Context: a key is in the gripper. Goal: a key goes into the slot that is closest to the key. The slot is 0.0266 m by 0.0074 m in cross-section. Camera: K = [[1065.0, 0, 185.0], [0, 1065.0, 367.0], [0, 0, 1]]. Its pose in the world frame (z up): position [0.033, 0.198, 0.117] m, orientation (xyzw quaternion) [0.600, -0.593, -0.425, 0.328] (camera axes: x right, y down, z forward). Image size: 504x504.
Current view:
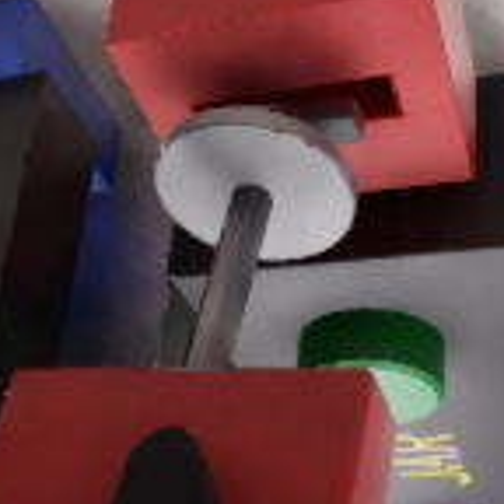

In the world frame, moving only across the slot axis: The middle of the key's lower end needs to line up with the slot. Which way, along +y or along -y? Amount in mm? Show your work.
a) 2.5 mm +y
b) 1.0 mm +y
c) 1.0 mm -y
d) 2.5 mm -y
Move right ≈ 2.6 mm, along [-0.05, -1.00, 0.00]
Move to the far side ≈ 2.0 mm, along [-1.00, 0.05, 0.00]
y: 2.6 × -1.0 + 2.0 × 0.05 = -2.5 mm
So: d
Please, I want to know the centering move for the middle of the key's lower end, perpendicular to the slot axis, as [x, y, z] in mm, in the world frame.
[-2.1, -2.5, 0.0]
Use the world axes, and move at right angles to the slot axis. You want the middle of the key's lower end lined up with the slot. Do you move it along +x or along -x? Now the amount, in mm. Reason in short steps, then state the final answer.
Move right ≈ 2.6 mm, along [-0.05, -1.00, 0.00]
Move to the far side ≈ 2.0 mm, along [-1.00, 0.05, 0.00]
x: 2.6 × -0.05 + 2.0 × -1.0 = -2.1 mm
So: -x, 2.1 mm
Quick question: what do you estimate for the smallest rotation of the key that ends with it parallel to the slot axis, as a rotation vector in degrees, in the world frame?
[7, -5, 0]
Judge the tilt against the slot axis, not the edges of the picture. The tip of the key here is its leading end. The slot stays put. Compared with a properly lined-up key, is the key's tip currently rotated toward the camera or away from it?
The tip is rotated 5° away from the camera.
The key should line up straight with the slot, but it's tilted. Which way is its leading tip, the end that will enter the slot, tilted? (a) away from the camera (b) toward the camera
a
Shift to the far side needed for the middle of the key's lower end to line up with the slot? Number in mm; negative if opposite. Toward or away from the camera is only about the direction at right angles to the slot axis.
2.0
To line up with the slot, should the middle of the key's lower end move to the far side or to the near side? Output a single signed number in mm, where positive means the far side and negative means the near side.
2.0
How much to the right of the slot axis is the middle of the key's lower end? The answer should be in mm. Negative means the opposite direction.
-2.6
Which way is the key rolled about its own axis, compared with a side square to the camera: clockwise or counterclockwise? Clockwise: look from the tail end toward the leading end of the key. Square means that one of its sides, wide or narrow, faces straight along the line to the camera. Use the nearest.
Counterclockwise
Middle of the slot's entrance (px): [296, 110]
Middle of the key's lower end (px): [276, 112]
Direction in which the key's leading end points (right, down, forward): [0.24, -0.84, 0.49]
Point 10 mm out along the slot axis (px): [290, 171]
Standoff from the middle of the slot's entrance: 2.1 mm
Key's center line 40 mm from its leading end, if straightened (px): [247, 383]
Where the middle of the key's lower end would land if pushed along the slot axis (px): [277, 99]
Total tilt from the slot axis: 9 degrees
